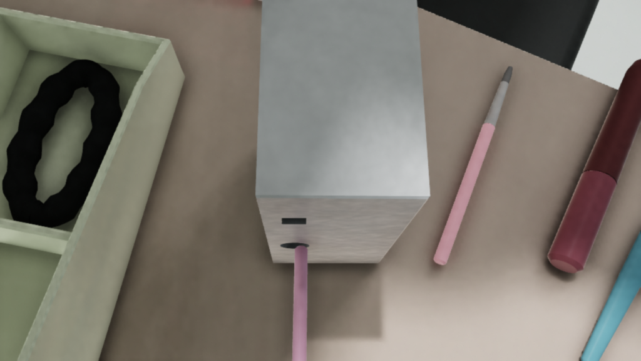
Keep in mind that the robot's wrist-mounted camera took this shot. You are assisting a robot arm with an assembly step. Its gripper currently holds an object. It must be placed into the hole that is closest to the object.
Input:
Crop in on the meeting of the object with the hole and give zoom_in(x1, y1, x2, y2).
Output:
zoom_in(240, 230, 360, 350)
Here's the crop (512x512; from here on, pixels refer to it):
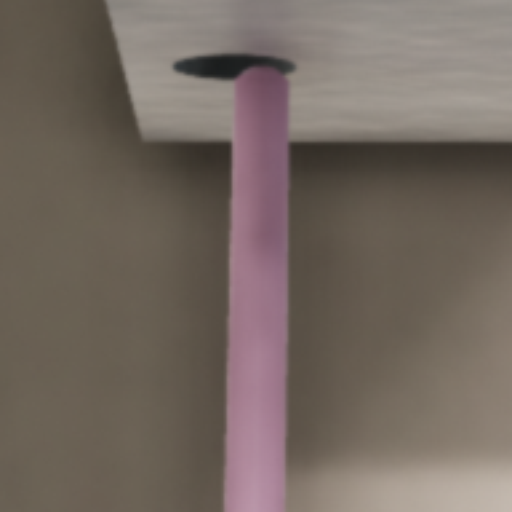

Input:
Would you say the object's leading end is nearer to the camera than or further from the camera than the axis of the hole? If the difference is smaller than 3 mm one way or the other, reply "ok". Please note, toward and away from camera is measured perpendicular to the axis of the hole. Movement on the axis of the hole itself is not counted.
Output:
Nearer

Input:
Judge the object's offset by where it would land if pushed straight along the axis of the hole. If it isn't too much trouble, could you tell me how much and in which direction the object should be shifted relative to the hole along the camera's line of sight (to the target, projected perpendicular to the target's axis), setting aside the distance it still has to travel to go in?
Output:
4.3 mm away from the camera

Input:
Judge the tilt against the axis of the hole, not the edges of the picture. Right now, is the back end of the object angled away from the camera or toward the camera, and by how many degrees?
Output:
Toward the camera, 10.2 degrees

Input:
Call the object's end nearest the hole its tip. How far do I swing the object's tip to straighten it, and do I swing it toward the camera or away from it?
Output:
10.2°, toward the camera

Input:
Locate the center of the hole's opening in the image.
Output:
(234, 67)

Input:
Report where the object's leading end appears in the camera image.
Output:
(262, 72)

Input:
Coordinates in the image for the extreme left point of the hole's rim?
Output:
(172, 67)

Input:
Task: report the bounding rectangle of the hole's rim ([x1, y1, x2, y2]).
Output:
[172, 54, 297, 79]

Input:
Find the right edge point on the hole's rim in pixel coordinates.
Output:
(297, 67)

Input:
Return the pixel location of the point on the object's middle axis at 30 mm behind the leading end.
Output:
(255, 455)

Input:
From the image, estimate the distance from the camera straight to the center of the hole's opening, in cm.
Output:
19.5 cm

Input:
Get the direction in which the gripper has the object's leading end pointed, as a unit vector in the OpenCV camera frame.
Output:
[0.00, -0.88, 0.48]

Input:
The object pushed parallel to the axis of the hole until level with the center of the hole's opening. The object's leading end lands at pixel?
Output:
(262, 56)

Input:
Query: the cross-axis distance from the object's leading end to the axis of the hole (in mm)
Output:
4.8 mm
